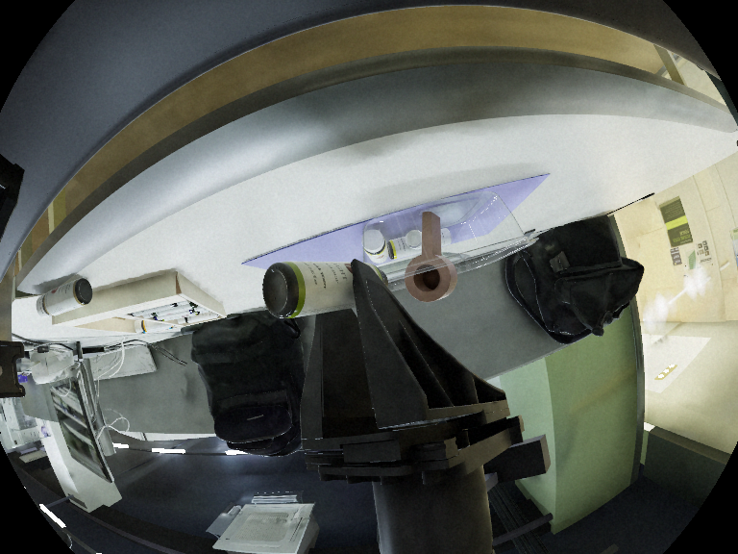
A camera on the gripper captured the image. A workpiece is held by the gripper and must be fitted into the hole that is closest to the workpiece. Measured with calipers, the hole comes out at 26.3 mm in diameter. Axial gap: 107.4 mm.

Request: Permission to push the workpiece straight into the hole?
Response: Not yet. Tilt the workpiece's back end 7° to the near side, pivoting on its leading end. Move the workpiece 5 mm to the far side. Then push it straight in.
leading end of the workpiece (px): (376, 282)
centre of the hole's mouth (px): (426, 278)
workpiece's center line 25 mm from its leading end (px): (348, 285)
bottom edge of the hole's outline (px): (427, 292)
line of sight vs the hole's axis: 18°
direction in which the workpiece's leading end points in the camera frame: [0.61, -0.03, 0.79]
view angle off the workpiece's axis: 36°
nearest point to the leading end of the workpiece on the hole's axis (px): (370, 282)
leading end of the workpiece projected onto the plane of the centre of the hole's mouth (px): (431, 278)
